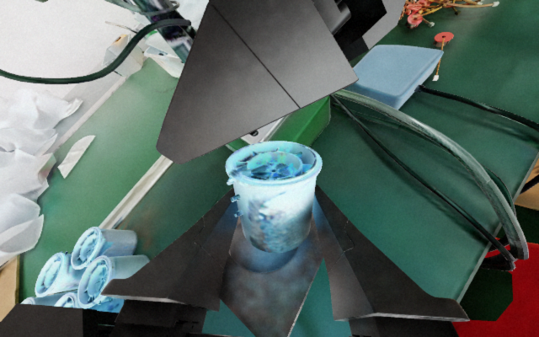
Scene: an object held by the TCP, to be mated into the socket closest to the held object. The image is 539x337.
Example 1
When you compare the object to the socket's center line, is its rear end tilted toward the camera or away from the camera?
Away
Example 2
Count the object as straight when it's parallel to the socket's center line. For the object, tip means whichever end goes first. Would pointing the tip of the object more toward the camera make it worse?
Yes
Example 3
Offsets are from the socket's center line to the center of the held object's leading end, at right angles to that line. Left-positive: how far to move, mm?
10.0 mm
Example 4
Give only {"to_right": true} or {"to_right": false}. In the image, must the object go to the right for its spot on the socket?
{"to_right": false}
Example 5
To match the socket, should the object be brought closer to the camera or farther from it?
Closer
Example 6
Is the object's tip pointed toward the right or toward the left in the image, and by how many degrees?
Toward the right, 2°
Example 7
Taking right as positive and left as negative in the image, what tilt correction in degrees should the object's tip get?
-2°
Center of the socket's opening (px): (263, 230)
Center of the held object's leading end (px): (275, 221)
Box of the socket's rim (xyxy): [225, 200, 300, 272]
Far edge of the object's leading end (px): (274, 198)
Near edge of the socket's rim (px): (263, 272)
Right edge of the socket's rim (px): (299, 229)
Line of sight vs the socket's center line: 27°
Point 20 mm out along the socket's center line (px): (261, 216)
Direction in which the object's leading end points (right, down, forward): [0.05, 0.86, 0.52]
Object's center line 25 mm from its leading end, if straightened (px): (276, 201)
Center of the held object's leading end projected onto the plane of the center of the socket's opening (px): (275, 225)
